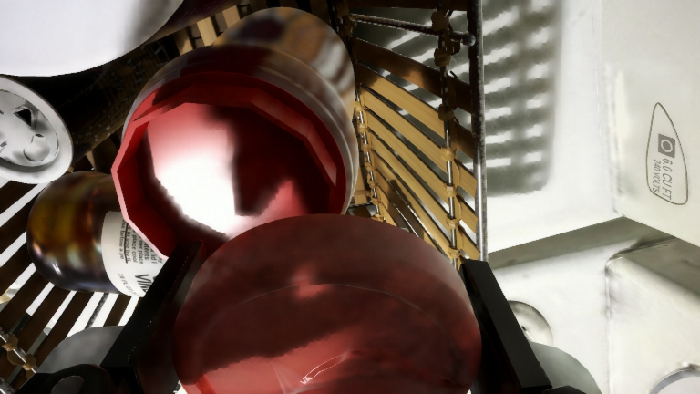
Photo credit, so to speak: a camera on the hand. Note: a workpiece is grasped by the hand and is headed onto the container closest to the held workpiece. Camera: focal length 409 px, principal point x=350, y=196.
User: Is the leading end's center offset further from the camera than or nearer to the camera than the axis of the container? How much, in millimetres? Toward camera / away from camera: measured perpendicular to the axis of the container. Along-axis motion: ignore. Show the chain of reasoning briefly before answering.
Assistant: Leading end at x=329, y=325, container at x=226, y=203
Gap along the axis ≈ 25.2 mm
Pushed straight on, it lands at x=334, y=255
Its miss has a component of 26.4 px further from the camera
Scale that way ≈ 2.87 px/mm
Offset = 26.4 / 2.87 = 9.2 mm
Answer: 9.2 mm further
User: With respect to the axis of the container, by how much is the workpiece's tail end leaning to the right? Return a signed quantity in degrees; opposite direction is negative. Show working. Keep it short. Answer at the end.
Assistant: Leading end at x=329, y=325
10 mm back along its center line: x=328, y=363
If it were straight, that would be at x=327, y=363
The difference has a component of 1.2 px to the right
At about 4.59 px/mm, that's 1.2 / 4.59 = 0.3 mm
Its tail end leans asin(0.3 / 10) = 2° that way, so its leading end points to the left
Answer: 2
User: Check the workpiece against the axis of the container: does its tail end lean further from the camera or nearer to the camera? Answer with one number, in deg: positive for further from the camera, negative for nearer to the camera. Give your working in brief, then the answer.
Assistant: Leading end at x=329, y=325
10 mm back along its center line: x=328, y=363
If it were straight, that would be at x=327, y=363
The difference has a component of 0.1 px further from the camera
At about 3.03 px/mm, that's 0.1 / 3.03 = 0.0 mm
Its tail end leans asin(0.0 / 10) = 0° that way
Answer: 0
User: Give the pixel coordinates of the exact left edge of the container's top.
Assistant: x=112, y=176
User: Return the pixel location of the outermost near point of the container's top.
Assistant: x=241, y=101
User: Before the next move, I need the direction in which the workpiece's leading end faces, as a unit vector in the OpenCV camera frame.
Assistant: [-0.01, -0.54, 0.84]
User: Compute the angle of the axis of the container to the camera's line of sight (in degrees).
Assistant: 37
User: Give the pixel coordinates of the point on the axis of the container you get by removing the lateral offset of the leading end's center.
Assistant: x=194, y=268
